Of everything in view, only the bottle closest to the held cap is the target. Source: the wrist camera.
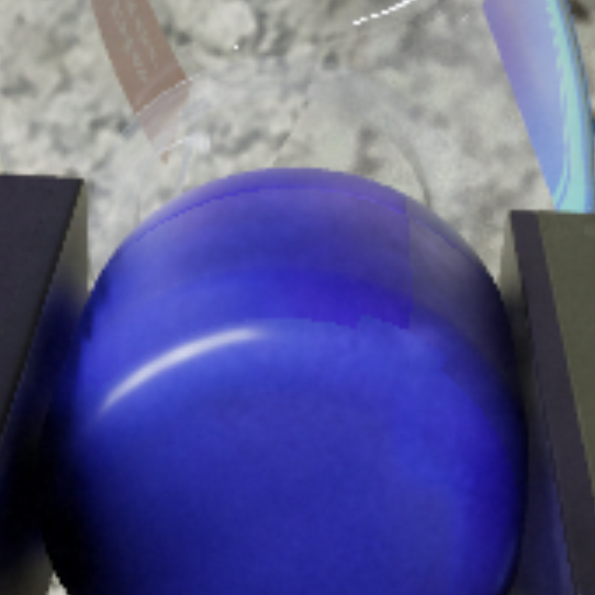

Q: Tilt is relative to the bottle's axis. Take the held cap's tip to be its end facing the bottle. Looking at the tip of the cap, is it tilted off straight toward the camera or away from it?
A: Toward

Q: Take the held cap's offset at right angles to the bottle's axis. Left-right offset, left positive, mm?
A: -1.9 mm

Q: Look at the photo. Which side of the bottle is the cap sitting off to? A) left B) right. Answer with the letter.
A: B
